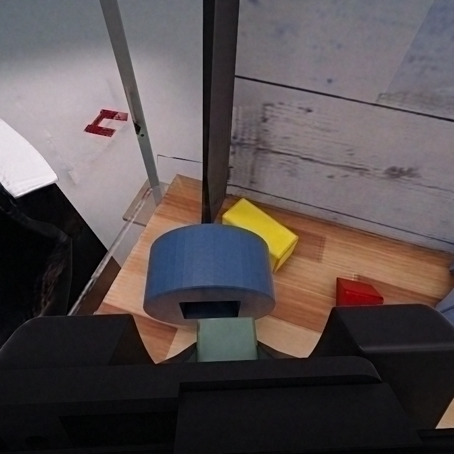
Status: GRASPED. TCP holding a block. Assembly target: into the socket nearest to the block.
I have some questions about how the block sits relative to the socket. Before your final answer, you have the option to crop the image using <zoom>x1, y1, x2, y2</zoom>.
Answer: <zoom>130, 240, 300, 410</zoom>
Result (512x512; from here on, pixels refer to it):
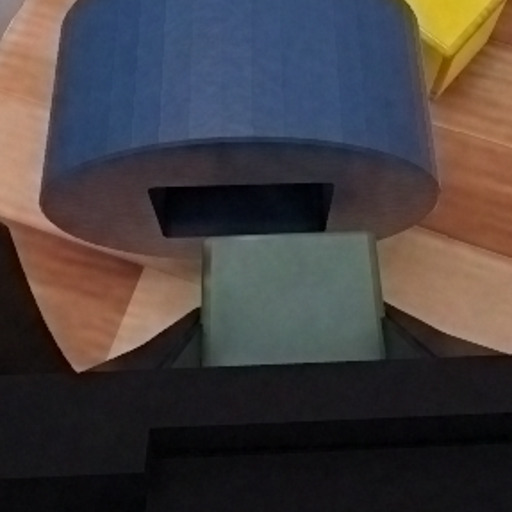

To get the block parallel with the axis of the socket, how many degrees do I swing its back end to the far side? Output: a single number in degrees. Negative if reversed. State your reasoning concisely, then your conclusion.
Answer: Leading end at (287, 261)
10 mm back along its center line: (289, 318)
If it were straight, that would be at (289, 319)
The difference has a component of 1.2 px to the near side
At about 1.08 px/mm, that's 1.2 / 1.08 = 1.1 mm
Its back end leans asin(1.1 / 10) = 6° that way, so its leading end points to the far side
Answer: 6

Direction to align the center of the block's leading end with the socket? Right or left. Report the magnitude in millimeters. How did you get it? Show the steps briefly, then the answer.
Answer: Leading end at (287, 261), socket at (242, 212)
Gap along the axis ≈ 9.9 mm
Pushed straight in, it lands at (285, 208)
Its miss has a component of 42.7 px right
Scale that way ≈ 5.24 px/mm
Offset = 42.7 / 5.24 = 8.1 mm
Answer: 8.1 mm left

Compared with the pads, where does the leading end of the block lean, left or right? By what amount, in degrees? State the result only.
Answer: 0°

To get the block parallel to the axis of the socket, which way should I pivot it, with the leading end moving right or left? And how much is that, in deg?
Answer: 0°

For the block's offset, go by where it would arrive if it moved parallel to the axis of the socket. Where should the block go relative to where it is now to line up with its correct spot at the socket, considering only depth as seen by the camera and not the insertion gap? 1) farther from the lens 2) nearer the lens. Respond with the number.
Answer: 1

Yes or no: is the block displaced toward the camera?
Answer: Yes

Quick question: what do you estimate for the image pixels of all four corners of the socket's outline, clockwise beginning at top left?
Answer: (144, 187), (335, 182), (325, 233), (164, 238)

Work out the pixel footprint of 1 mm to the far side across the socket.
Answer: 1.5

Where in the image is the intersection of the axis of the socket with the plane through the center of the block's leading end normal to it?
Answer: (243, 265)
